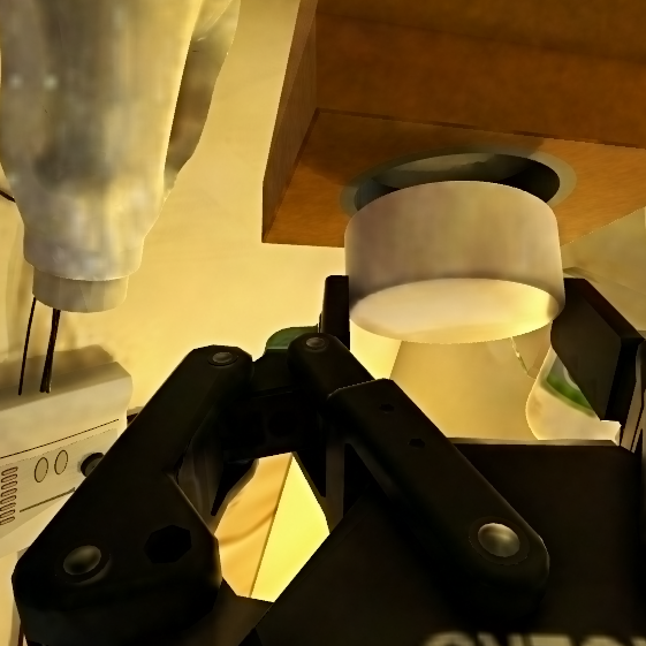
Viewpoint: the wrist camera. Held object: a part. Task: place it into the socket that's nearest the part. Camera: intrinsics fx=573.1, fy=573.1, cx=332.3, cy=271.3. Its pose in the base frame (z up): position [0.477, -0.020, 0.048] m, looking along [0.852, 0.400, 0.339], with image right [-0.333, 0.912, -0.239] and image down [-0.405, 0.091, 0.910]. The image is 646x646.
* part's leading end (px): (447, 232)
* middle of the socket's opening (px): (453, 198)
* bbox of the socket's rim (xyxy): [353, 153, 559, 230]
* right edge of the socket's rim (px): (559, 188)
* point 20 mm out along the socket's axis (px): (457, 256)
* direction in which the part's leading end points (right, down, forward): [0.02, -0.92, 0.39]
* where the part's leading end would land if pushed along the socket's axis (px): (443, 184)
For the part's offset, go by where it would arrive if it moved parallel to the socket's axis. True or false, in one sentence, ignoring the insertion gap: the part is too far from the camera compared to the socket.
False, it is not too far from the camera.
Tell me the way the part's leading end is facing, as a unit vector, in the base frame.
[0.69, 0.09, -0.71]
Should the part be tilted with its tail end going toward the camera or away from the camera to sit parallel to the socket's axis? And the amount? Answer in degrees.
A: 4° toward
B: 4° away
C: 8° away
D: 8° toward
C
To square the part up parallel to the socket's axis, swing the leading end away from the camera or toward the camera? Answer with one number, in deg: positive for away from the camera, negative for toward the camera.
-8
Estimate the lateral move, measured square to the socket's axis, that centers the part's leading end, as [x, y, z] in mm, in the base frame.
[6.4, 9.4, 4.9]
